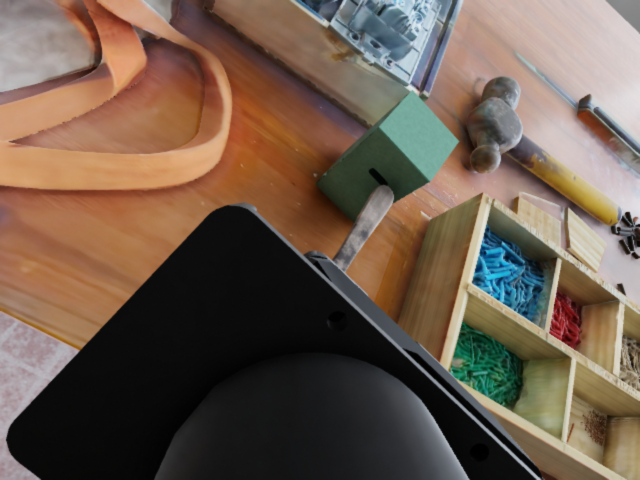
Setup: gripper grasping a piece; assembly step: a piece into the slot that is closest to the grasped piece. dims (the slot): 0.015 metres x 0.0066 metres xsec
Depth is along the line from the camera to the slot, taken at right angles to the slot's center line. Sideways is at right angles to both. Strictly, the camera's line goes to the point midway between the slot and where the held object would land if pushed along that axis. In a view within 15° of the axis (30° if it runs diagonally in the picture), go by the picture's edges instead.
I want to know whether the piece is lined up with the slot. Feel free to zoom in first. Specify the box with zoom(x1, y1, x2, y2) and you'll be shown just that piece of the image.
zoom(330, 140, 440, 250)
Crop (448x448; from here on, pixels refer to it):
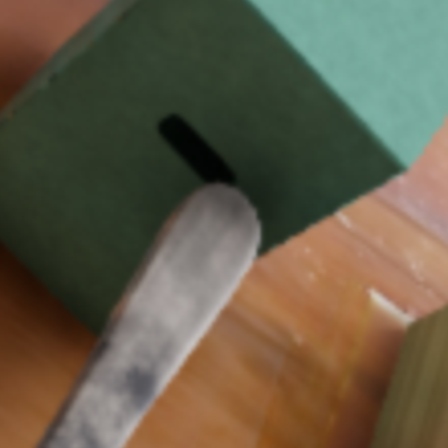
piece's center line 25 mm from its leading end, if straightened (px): (153, 306)
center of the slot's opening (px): (197, 153)
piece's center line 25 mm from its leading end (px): (178, 290)
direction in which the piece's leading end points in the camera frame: [0.43, -0.59, 0.69]
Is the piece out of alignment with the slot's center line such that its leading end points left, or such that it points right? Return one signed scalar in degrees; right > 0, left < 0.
-3
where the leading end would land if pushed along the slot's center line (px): (245, 189)
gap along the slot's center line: 3.2 mm
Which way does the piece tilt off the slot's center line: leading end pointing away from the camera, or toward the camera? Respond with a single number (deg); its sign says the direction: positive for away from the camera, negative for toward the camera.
13
